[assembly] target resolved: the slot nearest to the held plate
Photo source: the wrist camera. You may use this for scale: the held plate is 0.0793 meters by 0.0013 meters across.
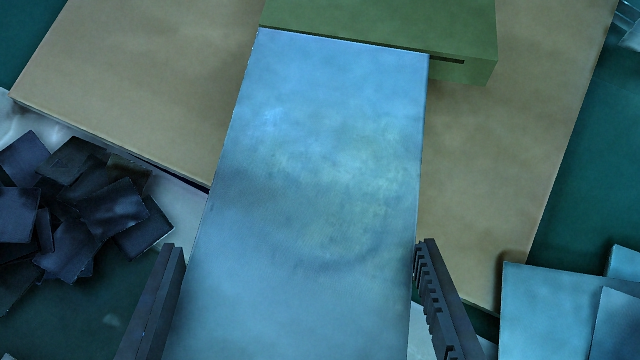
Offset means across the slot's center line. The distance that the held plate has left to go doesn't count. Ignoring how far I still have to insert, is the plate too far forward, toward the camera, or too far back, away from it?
It's too far forward.

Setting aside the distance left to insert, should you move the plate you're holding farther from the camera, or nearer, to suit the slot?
Farther

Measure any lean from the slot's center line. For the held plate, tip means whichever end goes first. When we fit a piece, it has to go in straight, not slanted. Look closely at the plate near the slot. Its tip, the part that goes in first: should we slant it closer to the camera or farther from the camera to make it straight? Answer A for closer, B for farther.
B

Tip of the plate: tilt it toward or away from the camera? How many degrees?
Away, 4.4°

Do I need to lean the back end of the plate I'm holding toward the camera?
Yes.

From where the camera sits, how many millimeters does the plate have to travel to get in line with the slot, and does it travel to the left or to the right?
16.6 mm, to the right

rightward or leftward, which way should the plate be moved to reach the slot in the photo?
rightward
